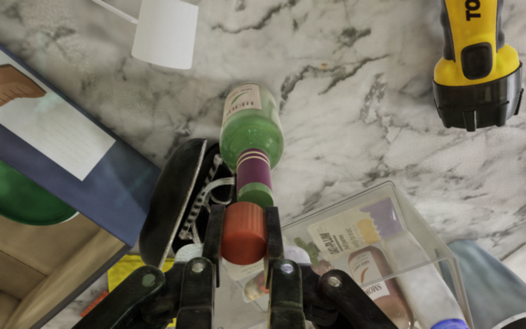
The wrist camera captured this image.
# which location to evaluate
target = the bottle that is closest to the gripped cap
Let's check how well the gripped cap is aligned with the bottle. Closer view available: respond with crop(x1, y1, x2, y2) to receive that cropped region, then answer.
crop(180, 170, 280, 270)
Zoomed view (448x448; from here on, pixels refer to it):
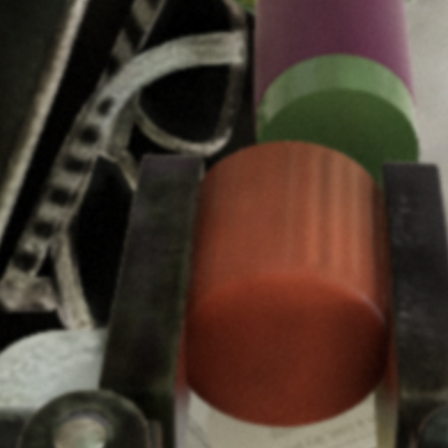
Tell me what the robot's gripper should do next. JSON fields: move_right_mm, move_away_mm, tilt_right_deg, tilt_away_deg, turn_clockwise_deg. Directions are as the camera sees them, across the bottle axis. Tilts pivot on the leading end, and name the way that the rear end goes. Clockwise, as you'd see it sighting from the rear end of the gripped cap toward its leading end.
{"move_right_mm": 6.4, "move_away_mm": -1.3, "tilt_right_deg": 1, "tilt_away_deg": -1, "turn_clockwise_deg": 0}
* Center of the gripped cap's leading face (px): (287,219)
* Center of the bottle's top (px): (338,156)
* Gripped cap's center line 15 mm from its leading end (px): (284,309)
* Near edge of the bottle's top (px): (337,88)
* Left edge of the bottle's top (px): (255,159)
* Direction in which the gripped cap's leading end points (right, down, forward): [-0.03, -0.51, 0.86]
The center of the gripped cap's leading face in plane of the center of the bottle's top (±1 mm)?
No
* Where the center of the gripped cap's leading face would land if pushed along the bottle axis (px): (287,166)
